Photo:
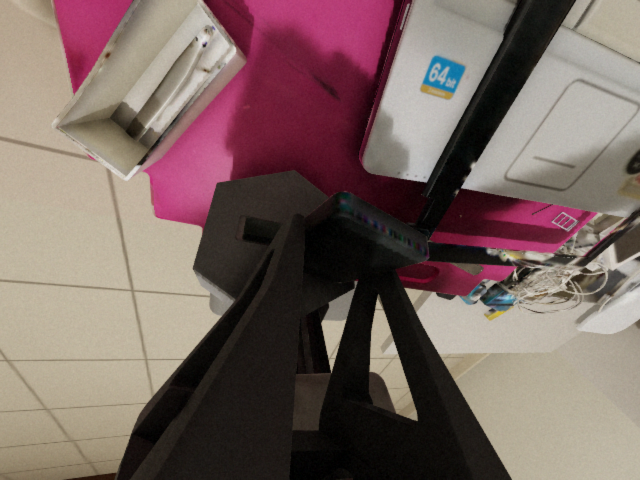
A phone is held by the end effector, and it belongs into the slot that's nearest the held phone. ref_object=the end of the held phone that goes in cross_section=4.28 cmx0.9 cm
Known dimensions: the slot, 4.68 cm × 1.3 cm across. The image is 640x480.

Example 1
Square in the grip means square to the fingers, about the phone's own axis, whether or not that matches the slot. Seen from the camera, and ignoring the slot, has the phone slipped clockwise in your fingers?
No
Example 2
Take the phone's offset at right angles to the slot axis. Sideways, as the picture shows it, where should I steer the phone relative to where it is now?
Further left
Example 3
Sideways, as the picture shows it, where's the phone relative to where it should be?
Too far right
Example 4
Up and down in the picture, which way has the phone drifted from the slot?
Down
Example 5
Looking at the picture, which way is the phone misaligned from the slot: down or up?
Down
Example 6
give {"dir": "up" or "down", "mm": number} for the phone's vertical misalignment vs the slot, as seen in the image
{"dir": "down", "mm": 17.1}
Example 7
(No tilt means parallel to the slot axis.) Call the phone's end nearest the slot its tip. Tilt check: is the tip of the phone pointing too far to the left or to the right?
left
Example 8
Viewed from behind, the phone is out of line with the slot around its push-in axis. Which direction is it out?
Clockwise
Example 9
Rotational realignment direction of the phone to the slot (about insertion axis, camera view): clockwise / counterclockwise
counterclockwise
